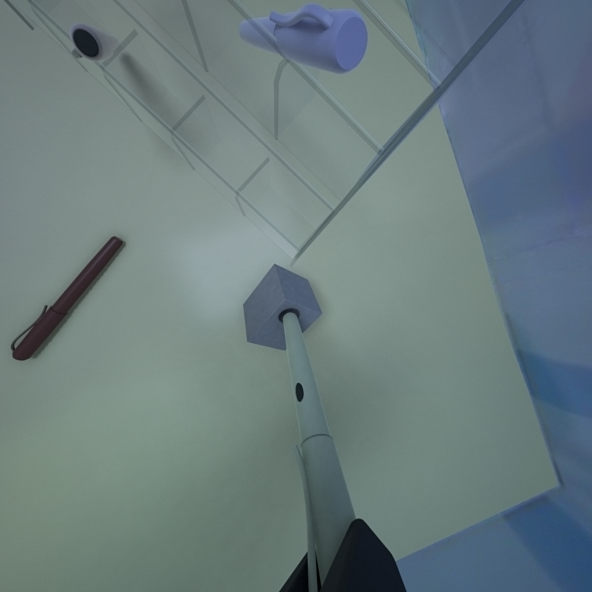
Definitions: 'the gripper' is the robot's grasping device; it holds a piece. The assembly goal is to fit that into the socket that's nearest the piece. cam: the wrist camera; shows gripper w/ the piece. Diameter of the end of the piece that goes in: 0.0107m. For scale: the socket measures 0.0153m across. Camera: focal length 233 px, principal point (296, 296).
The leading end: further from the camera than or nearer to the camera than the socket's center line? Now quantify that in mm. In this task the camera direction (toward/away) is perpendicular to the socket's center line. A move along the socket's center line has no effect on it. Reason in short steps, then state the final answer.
Leading end at (289, 316), socket at (289, 316)
Gap along the axis ≈ 2.7 mm
Pushed straight in, it lands at (288, 314)
Its miss has a component of 1.9 px nearer to the camera
Scale that way ≈ 0.91 px/mm
Offset = 1.9 / 0.91 = 2.1 mm
So: 2.1 mm nearer
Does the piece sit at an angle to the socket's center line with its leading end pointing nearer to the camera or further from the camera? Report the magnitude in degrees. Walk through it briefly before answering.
If it were straight, the piece would be seen about 50° from end-on
It's seen about 37° from end-on
Its rear end leans 50 - 37 = 13° nearer to the camera, so its leading end points further from the camera
So: 13° further
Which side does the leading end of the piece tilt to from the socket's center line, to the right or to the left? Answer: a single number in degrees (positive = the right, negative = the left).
3
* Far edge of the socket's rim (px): (290, 322)
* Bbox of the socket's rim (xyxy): [278, 308, 299, 323]
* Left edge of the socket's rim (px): (278, 319)
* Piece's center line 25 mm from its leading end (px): (294, 341)
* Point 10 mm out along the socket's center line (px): (292, 326)
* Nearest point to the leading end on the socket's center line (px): (289, 318)
